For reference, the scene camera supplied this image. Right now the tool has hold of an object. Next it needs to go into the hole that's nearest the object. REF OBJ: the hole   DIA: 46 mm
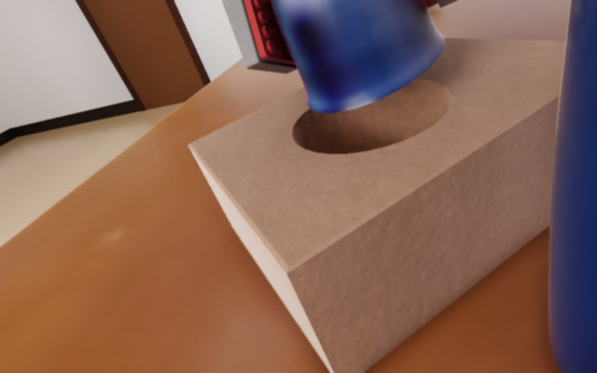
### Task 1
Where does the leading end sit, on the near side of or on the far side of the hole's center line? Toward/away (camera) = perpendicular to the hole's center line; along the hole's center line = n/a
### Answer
far side
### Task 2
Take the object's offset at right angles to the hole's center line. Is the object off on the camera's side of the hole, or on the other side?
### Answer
the other side
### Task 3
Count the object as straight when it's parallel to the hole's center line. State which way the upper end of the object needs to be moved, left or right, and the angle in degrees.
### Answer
Right, 11 degrees
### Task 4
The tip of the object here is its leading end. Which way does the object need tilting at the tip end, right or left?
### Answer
Left
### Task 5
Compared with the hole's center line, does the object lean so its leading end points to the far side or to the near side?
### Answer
far side
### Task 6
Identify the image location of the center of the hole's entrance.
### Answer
[366, 111]
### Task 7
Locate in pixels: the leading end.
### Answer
[370, 69]
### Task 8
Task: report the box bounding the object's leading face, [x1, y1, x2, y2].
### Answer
[307, 29, 445, 112]
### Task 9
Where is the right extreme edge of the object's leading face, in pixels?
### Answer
[443, 34]
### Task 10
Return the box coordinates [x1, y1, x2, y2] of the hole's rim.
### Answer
[292, 78, 451, 153]
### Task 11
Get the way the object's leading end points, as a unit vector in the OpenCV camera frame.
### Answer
[0.47, 0.70, 0.53]
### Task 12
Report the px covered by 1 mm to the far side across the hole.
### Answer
1.4
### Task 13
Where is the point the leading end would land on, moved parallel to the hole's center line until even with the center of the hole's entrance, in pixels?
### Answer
[376, 100]
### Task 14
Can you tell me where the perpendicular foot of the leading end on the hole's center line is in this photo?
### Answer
[359, 79]
